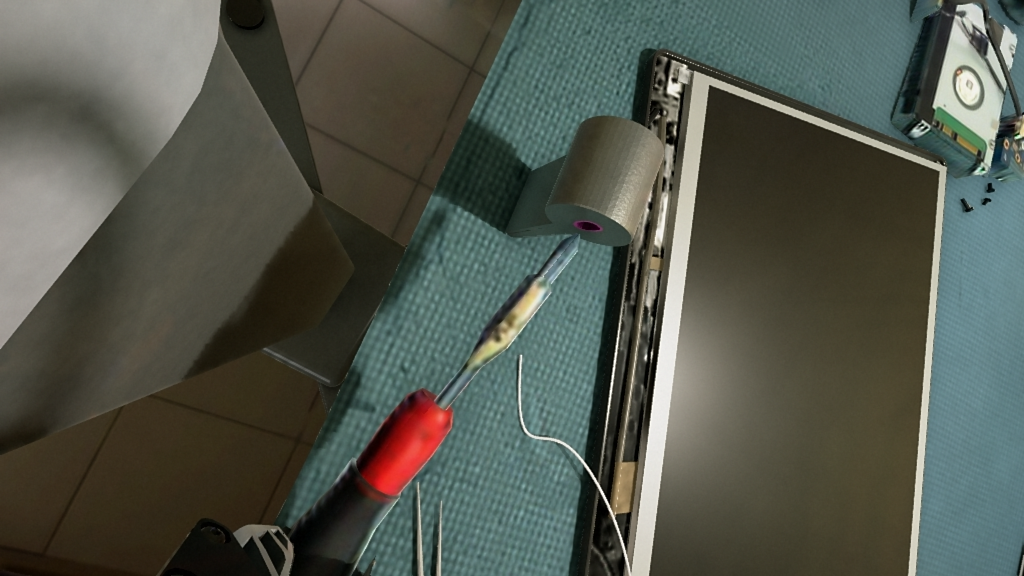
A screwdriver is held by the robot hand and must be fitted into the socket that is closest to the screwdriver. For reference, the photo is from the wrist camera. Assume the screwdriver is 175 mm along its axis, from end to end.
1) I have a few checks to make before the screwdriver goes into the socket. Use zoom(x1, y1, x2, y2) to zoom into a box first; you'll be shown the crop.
zoom(510, 200, 620, 310)
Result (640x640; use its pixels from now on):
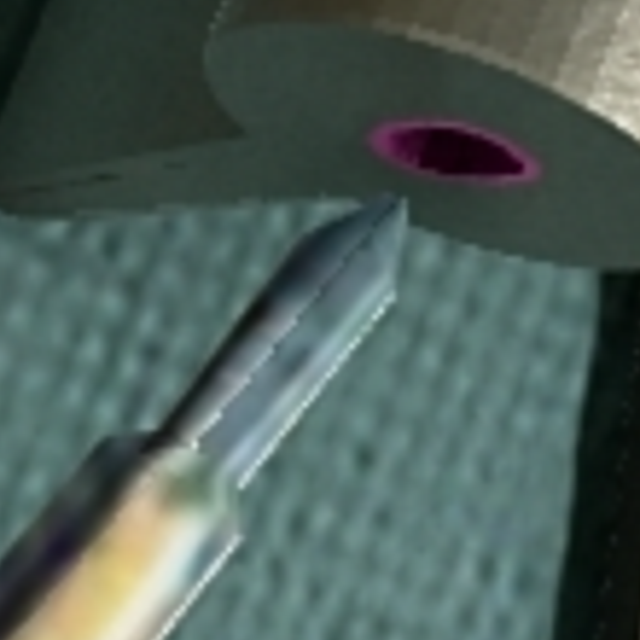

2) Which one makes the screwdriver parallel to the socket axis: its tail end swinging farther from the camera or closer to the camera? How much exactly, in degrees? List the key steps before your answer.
If it were straight, the screwdriver would be seen about 72° from end-on
It's seen about 75° from end-on
Its tail end leans 75 - 72 = 3° farther from the camera, so its leading end points closer to the camera
Answer: 3° closer

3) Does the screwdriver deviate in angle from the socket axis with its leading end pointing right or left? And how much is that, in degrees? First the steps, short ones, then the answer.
Leading end at (396, 196)
20 mm back along its center line: (194, 470)
If it were straight, that would be at (272, 509)
The difference has a component of 87.3 px left
At about 17.42 px/mm, that's 87.3 / 17.42 = 5.0 mm
Its tail end leans asin(5.0 / 20) = 14° that way, so its leading end points right
Answer: 14° right

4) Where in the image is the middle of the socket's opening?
(449, 153)

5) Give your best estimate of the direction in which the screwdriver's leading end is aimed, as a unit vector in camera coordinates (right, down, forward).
[0.59, -0.80, 0.07]

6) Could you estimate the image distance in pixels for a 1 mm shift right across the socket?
17.6

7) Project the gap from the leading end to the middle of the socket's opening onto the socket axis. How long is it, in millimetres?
2.4 mm

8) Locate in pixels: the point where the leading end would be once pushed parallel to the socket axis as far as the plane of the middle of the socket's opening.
(410, 160)

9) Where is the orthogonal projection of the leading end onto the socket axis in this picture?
(435, 190)
